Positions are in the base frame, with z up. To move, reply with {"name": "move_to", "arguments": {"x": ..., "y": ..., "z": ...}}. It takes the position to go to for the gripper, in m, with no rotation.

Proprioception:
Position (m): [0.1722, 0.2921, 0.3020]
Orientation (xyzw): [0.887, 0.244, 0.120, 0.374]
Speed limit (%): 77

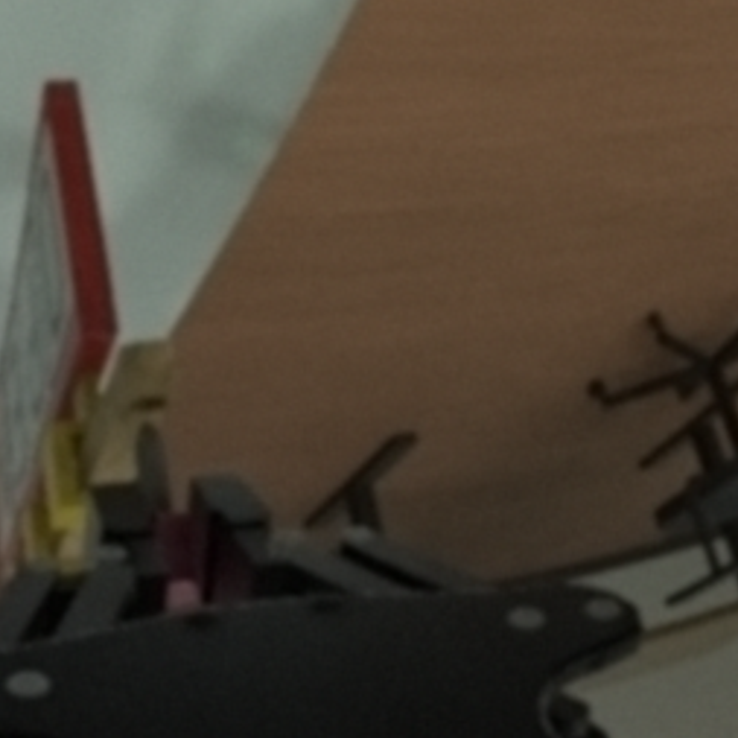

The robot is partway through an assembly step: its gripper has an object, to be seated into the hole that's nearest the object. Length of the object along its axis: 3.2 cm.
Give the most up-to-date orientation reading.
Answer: [0.887, 0.244, 0.120, 0.374]
